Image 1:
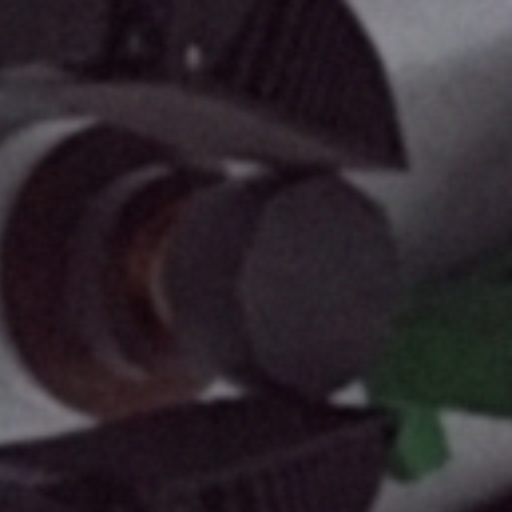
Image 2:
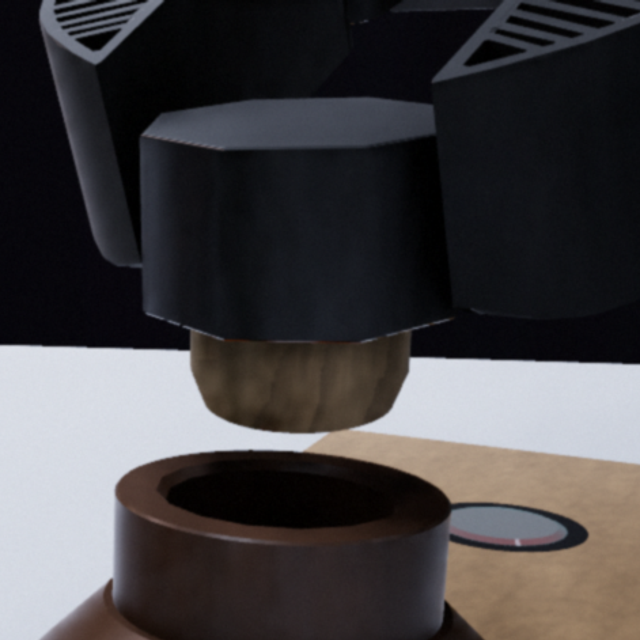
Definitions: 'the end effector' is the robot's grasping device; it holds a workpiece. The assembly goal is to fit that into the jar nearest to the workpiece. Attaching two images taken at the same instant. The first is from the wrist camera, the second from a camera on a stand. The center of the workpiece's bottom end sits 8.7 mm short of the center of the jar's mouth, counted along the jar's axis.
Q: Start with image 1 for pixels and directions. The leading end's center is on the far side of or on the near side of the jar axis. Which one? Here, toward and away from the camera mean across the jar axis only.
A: near side
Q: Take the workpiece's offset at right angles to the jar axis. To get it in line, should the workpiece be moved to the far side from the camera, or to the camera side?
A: To the far side from the camera, 3.5 mm.
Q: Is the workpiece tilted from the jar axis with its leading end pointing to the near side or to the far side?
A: near side
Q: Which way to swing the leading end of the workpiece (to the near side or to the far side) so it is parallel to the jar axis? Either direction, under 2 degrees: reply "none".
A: far side
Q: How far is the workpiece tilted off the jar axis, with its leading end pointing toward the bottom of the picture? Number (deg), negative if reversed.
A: 2
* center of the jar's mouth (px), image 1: (191, 276)
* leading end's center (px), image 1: (200, 279)
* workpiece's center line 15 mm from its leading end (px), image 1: (262, 282)
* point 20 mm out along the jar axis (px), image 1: (258, 283)
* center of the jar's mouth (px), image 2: (280, 491)
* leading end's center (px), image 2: (297, 402)
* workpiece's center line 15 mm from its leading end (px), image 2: (300, 261)
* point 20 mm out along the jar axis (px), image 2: (289, 298)
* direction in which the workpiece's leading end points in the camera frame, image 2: [0.06, 0.94, 0.35]
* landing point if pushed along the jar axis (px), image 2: (293, 483)
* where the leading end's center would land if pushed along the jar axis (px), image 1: (173, 276)
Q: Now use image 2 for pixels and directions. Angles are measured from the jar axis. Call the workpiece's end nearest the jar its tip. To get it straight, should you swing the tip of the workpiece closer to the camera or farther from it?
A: closer
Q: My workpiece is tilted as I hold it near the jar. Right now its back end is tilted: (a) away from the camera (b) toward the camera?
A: b
